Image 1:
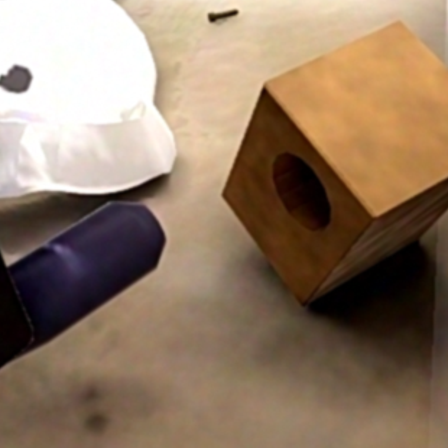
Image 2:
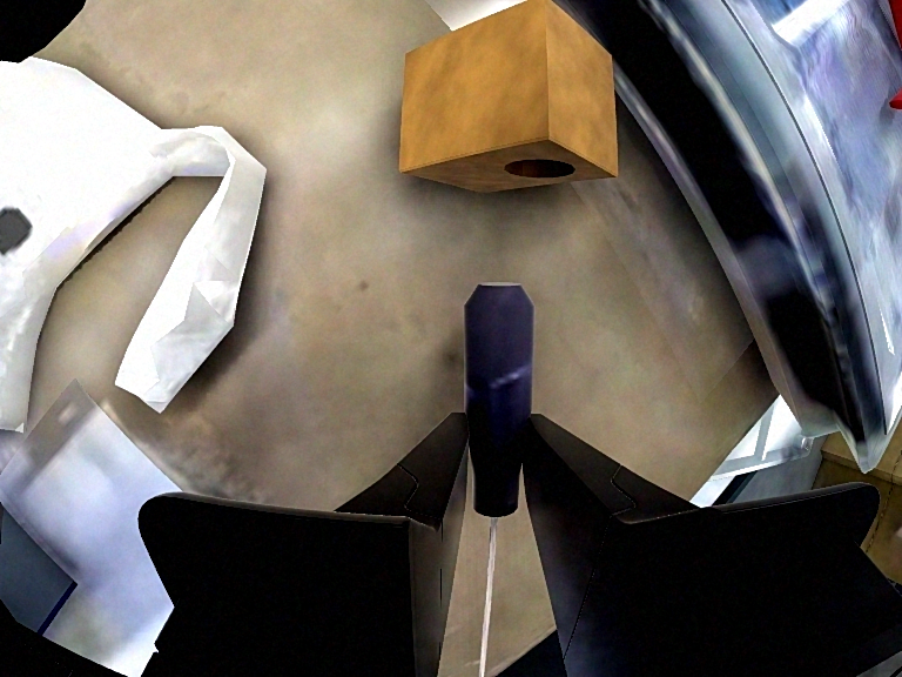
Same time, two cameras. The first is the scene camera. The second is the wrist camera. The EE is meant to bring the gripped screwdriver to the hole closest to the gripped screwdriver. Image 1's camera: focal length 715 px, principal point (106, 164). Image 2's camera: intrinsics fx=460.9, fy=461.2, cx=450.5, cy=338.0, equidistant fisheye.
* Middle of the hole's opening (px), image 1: (300, 192)
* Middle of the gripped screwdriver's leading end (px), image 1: (151, 224)
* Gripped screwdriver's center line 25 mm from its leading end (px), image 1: (42, 295)
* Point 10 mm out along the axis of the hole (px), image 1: (258, 214)
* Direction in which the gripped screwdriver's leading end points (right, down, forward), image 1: [0.82, -0.50, 0.29]
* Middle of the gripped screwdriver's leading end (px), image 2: (499, 283)
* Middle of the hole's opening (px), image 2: (539, 169)
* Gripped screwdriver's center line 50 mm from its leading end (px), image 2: (495, 485)
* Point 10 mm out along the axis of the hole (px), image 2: (539, 210)
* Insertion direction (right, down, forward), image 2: [0.03, -0.99, -0.10]
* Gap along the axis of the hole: 27.8 mm
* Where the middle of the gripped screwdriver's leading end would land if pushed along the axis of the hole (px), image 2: (502, 162)
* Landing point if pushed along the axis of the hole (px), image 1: (266, 166)
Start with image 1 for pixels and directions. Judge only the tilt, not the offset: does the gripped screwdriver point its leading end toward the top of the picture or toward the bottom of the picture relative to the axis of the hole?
Up
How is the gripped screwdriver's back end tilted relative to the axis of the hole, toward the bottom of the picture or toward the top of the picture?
Down
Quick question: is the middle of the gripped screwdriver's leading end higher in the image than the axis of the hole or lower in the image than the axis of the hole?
Higher
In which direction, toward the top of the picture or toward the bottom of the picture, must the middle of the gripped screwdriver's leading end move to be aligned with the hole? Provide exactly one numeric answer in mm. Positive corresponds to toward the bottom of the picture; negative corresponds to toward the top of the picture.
7.6
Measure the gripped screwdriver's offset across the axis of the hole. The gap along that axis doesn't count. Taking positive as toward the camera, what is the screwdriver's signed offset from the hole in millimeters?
-6.8 mm
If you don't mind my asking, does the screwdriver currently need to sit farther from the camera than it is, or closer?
closer
